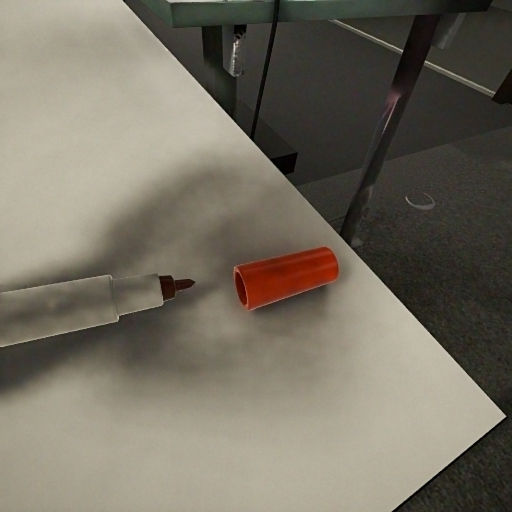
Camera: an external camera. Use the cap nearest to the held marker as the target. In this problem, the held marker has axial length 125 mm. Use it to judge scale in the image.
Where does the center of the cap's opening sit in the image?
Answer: (240, 288)
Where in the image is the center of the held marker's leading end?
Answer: (196, 281)
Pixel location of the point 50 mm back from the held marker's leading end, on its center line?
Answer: (24, 315)
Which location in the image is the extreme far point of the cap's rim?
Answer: (237, 289)
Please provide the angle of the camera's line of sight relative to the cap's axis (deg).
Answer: 77°
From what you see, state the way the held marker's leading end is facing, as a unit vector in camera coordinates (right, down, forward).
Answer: [0.92, -0.16, 0.36]
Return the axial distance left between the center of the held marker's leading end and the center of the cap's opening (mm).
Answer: 14.1 mm
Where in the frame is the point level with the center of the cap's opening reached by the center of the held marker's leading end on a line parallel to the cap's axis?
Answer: (234, 271)
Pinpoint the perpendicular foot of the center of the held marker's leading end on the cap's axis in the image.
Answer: (201, 299)
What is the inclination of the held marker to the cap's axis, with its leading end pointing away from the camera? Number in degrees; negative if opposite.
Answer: 4
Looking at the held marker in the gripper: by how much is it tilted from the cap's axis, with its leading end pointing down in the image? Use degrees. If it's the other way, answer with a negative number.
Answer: 4
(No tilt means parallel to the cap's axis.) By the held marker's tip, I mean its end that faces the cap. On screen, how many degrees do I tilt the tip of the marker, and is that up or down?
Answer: 4°, up
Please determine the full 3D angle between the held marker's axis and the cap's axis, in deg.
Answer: 6°
